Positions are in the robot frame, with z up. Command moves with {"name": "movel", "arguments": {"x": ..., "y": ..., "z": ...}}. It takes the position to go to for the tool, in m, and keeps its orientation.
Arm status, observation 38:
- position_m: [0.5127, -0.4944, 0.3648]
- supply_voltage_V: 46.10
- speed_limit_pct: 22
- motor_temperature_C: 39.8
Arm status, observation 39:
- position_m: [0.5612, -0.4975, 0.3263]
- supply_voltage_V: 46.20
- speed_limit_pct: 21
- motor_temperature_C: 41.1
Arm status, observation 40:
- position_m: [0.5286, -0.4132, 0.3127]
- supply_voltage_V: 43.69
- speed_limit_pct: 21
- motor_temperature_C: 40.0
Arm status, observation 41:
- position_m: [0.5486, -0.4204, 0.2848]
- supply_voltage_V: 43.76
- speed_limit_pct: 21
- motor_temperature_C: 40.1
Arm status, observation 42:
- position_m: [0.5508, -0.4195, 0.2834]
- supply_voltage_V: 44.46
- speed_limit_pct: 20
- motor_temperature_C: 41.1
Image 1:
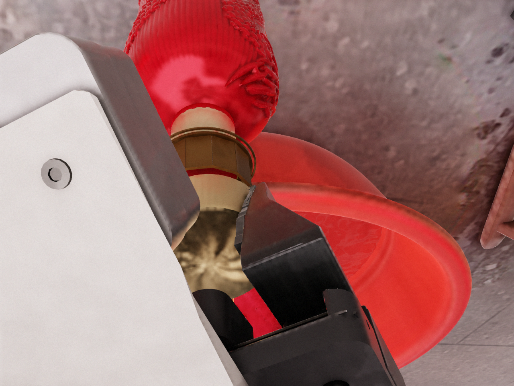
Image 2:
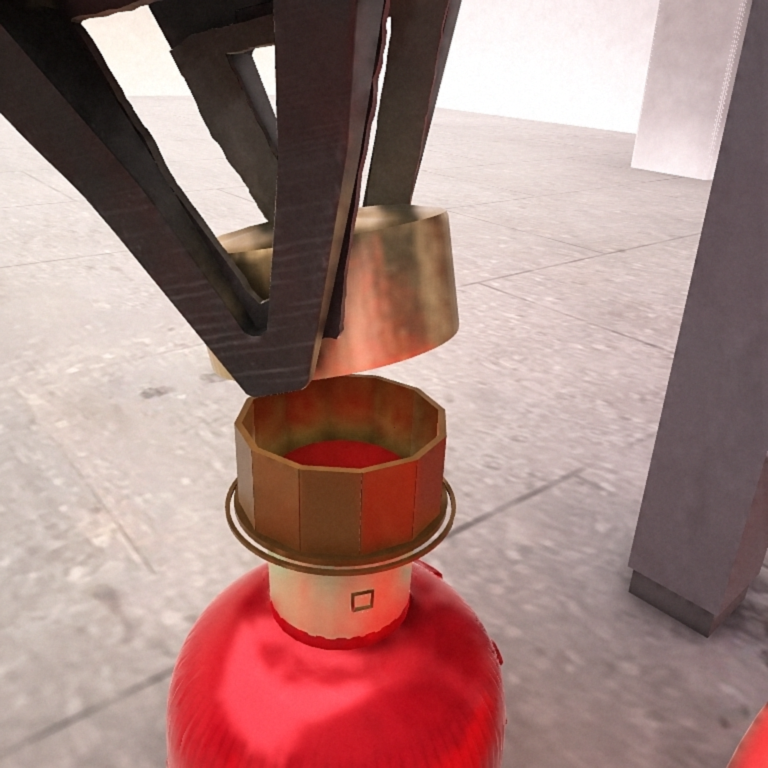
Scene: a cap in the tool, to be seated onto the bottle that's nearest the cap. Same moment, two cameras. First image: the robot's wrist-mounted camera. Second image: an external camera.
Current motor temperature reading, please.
41.1 C

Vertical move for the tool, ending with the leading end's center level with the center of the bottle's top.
{"name": "movel", "arguments": {"x": 0.5508, "y": -0.4195, "z": 0.2691}}

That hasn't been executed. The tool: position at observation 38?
[0.5127, -0.4944, 0.3648]

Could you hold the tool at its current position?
{"name": "movel", "arguments": {"x": 0.5508, "y": -0.4195, "z": 0.2834}}
